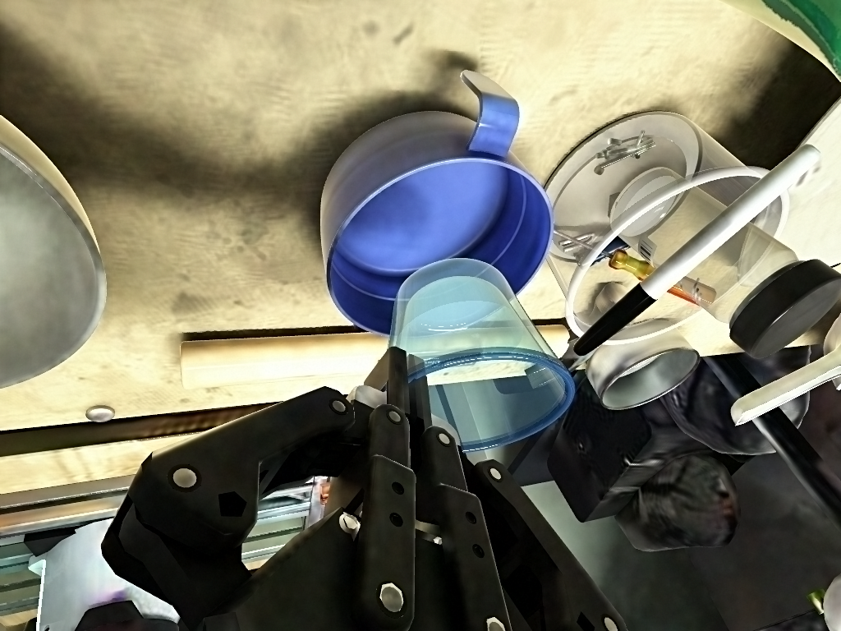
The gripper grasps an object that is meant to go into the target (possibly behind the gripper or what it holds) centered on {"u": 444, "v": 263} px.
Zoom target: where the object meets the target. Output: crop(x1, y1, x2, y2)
crop(220, 130, 590, 500)
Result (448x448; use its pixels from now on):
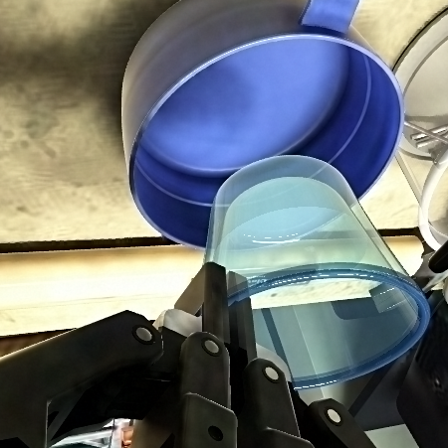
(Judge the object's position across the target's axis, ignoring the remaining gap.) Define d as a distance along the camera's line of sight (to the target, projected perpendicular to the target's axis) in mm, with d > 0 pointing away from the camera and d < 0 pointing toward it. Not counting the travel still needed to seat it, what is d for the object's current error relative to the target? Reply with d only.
14.1
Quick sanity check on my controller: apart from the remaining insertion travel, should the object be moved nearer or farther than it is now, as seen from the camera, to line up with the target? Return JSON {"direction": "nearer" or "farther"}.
{"direction": "nearer"}
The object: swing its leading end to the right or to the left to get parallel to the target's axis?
Left
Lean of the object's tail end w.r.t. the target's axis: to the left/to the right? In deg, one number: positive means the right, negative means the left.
-9.4
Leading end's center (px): (279, 198)
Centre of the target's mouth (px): (271, 161)
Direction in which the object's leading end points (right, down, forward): [-0.12, -0.79, 0.61]
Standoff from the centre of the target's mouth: 6.8 mm
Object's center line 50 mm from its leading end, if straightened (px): (325, 303)
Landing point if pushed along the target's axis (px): (274, 186)
